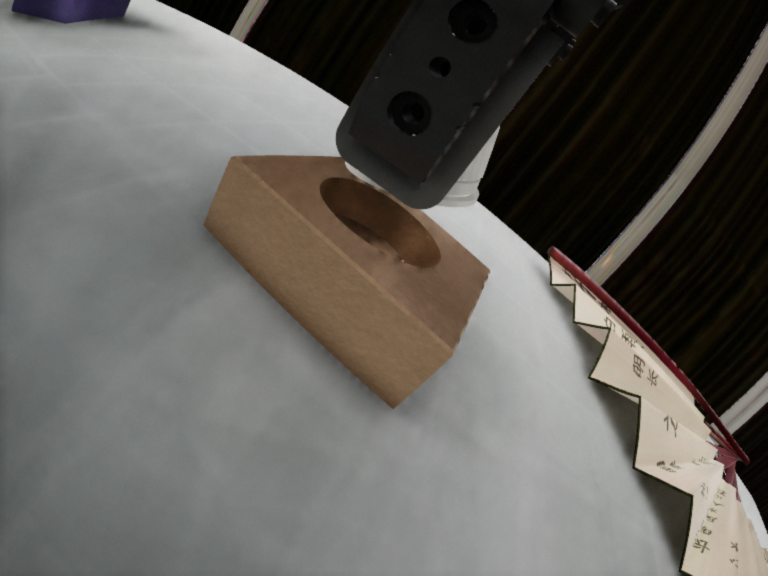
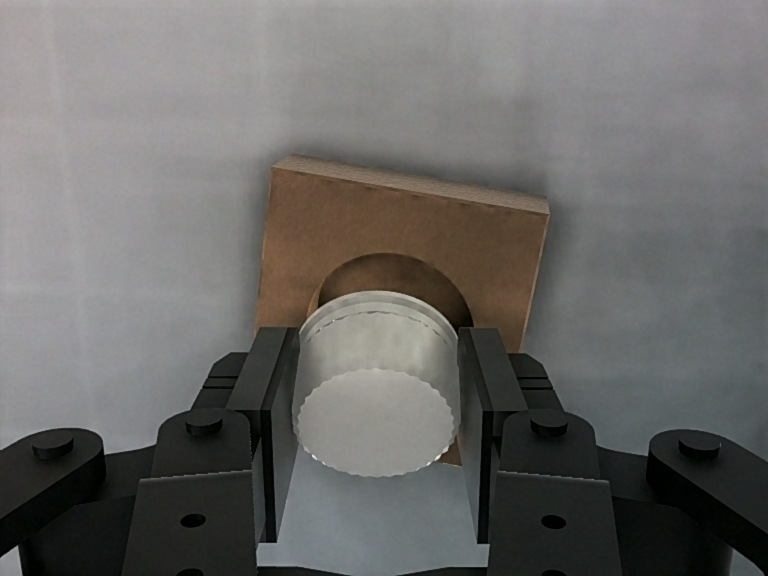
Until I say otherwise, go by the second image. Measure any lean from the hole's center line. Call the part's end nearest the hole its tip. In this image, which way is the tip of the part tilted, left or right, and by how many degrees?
Left, 12.7 degrees
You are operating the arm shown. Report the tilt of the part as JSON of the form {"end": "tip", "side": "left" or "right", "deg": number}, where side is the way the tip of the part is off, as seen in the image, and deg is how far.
{"end": "tip", "side": "left", "deg": 12.7}
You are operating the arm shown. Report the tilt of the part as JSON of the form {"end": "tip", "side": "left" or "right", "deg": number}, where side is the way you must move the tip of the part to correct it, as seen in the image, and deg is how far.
{"end": "tip", "side": "right", "deg": 12.7}
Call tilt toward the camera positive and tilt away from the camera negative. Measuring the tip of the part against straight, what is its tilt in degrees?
+14.2°
